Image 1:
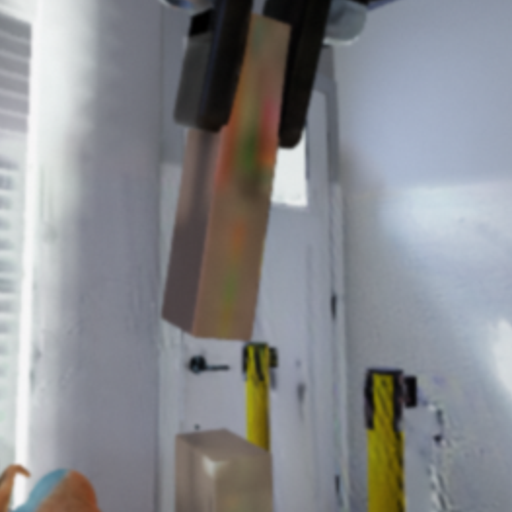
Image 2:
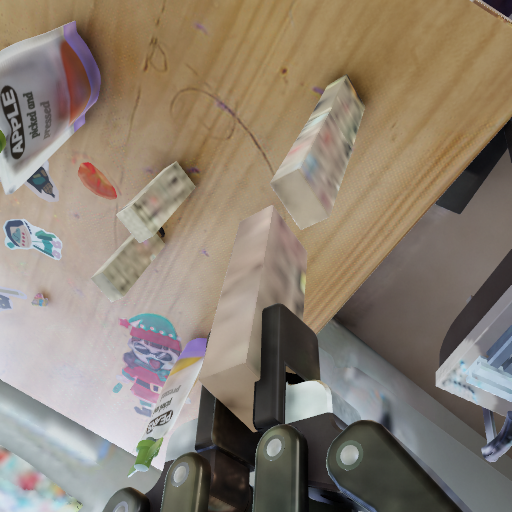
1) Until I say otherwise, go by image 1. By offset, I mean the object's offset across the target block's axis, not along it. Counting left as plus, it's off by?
4.2 mm
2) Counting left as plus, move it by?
-4.2 mm
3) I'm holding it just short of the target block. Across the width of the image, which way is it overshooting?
To the left.
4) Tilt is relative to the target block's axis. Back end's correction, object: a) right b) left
b
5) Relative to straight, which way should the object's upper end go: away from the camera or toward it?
Its upper end should go away from the camera.
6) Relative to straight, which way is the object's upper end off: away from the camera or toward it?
Its upper end is off toward the camera.
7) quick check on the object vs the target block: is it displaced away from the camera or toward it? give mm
toward the camera, 1.2 mm
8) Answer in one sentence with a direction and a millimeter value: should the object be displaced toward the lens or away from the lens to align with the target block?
It should be displaced 1.2 mm away from the lens.
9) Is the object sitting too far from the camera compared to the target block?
No
